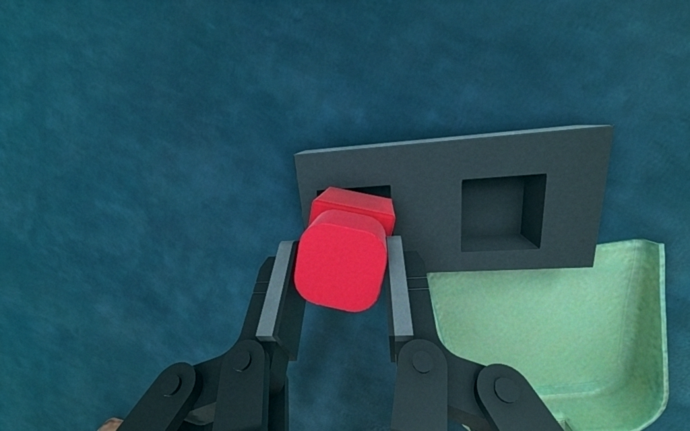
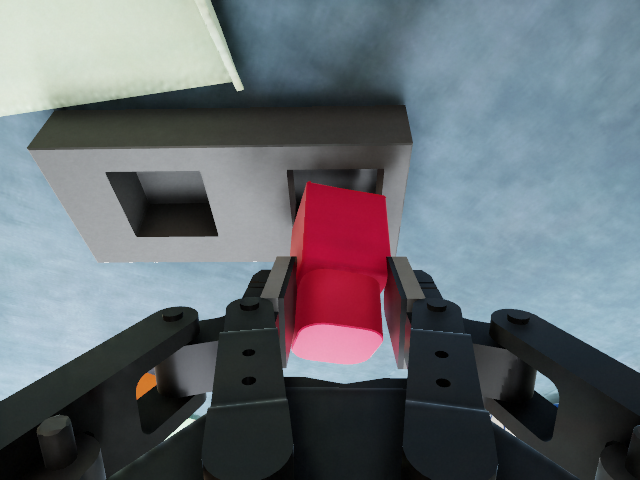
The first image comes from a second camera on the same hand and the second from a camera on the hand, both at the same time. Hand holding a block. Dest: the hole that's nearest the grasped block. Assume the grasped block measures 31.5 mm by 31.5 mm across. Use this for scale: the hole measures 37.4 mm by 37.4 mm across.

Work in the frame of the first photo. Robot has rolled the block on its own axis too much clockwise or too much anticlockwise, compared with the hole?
clockwise
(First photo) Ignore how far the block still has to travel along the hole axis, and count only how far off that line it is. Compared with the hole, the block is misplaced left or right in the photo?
Left
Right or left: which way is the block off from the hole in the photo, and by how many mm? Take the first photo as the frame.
Left, 1 mm
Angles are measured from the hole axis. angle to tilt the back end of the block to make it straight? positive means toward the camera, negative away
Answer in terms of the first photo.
-4°
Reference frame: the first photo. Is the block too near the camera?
Yes
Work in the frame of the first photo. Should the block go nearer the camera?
No
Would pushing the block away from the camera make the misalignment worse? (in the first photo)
No
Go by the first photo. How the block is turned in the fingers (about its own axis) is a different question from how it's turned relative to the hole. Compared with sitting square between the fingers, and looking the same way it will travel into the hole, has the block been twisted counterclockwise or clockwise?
clockwise
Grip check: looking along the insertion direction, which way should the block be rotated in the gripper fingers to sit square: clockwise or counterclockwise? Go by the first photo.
Counterclockwise
